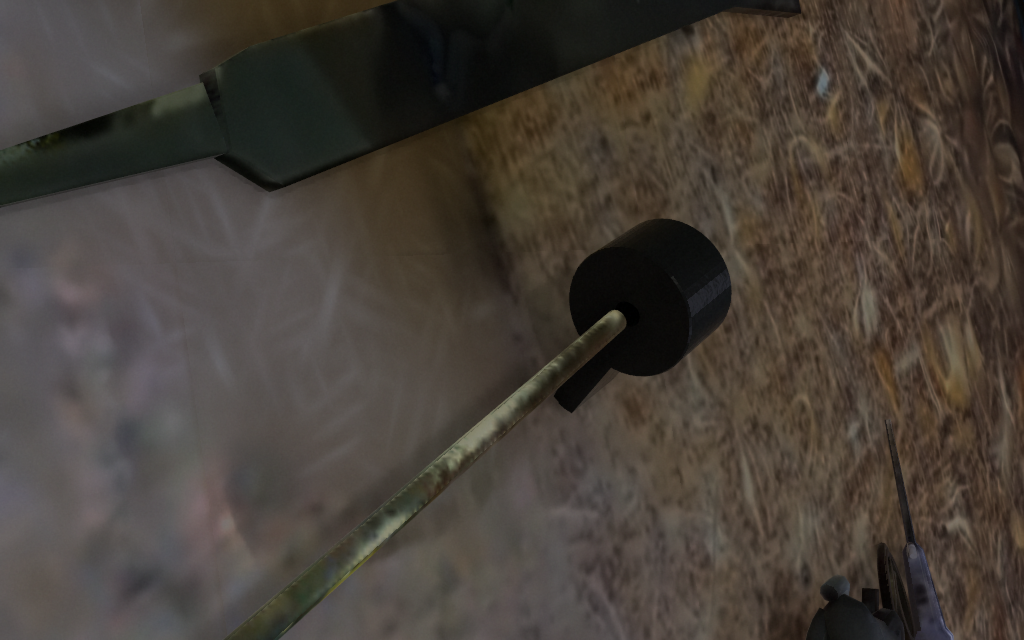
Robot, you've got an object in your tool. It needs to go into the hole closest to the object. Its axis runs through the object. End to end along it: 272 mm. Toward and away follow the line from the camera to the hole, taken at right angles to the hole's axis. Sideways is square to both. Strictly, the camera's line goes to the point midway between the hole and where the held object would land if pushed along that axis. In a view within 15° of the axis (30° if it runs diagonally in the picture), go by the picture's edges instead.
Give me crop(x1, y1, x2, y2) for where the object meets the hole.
crop(530, 260, 670, 400)
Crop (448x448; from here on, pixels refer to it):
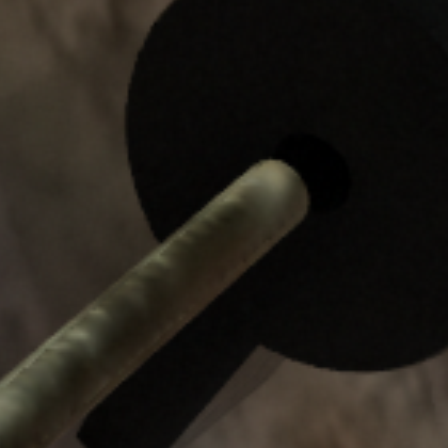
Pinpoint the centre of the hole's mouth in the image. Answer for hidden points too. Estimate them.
(311, 172)
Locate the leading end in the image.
(278, 192)
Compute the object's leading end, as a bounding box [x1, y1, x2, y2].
[247, 159, 310, 226]
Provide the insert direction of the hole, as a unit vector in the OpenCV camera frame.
[0.57, -0.37, 0.74]
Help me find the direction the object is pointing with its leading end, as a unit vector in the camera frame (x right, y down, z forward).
[0.60, -0.40, 0.69]
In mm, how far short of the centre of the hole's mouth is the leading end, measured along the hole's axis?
6 mm
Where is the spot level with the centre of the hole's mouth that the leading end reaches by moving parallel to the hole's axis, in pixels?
(325, 157)
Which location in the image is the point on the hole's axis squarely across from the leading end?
(264, 207)
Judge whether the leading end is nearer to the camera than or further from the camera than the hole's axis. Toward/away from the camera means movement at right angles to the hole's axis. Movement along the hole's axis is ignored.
Nearer
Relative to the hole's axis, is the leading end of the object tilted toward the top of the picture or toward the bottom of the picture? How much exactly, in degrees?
Up, 0.2 degrees
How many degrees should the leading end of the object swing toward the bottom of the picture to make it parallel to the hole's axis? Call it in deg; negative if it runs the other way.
0.2
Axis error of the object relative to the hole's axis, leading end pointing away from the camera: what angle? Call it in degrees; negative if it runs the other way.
-3.6
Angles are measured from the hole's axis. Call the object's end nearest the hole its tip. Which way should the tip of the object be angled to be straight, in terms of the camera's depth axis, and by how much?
Away from the camera, 3.6°
